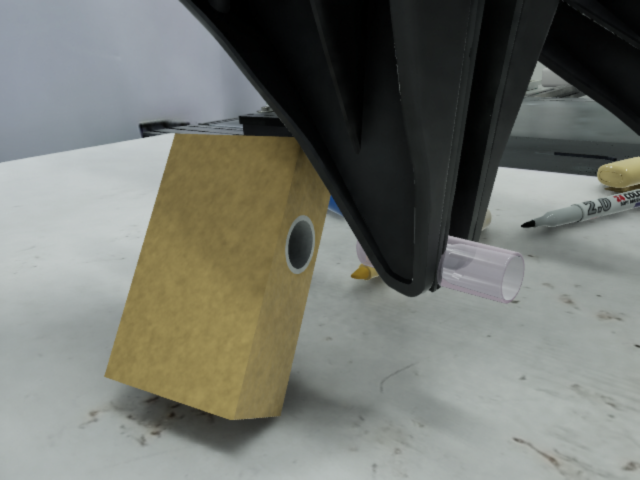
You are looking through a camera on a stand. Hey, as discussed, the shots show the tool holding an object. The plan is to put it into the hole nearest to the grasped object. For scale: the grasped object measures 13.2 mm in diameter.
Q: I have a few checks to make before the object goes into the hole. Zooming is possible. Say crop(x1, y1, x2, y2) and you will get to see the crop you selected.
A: crop(270, 70, 610, 410)
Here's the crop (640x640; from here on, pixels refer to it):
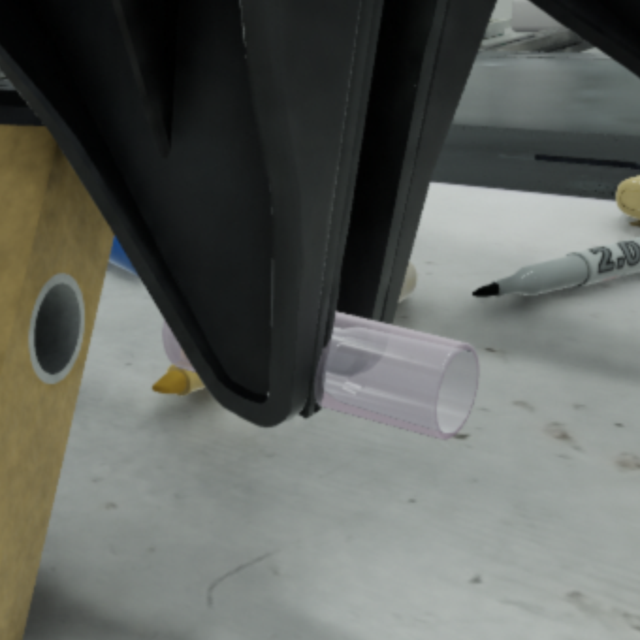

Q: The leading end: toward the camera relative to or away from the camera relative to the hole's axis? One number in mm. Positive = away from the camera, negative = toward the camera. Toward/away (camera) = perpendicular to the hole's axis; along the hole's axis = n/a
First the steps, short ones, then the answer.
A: Leading end at (191, 324), hole at (58, 328)
Gap along the axis ≈ 19.7 mm
Pushed straight in, it lands at (72, 308)
Its miss has a component of 11.5 px away from the camera
Scale that way ≈ 3.17 px/mm
Offset = 11.5 / 3.17 = 3.6 mm
=> 3.6

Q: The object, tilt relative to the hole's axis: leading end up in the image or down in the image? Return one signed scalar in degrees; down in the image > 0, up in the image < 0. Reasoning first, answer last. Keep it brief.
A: Leading end at (191, 324)
30 mm back along its center line: (379, 372)
If it were straight, that would be at (405, 351)
The difference has a component of 24.3 px down in the image
At about 7.9 px/mm, that's 24.3 / 7.9 = 3.1 mm
Its back end leans asin(3.1 / 30) = 6° that way, so its leading end points up in the image
=> -6

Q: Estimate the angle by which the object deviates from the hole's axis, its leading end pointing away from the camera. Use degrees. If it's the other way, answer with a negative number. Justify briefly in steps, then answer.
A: If it were straight, the object would be seen about 69° from end-on
It's seen about 52° from end-on
Its back end leans 69 - 52 = 17° toward the camera, so its leading end points away from the camera
=> 17

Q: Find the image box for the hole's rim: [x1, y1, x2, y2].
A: [34, 283, 80, 374]

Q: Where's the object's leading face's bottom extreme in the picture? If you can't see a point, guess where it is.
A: (181, 368)

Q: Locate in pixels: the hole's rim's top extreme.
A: (64, 283)

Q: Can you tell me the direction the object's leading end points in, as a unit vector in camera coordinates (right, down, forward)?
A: [-0.70, -0.20, 0.68]

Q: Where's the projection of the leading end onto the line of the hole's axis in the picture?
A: (179, 345)
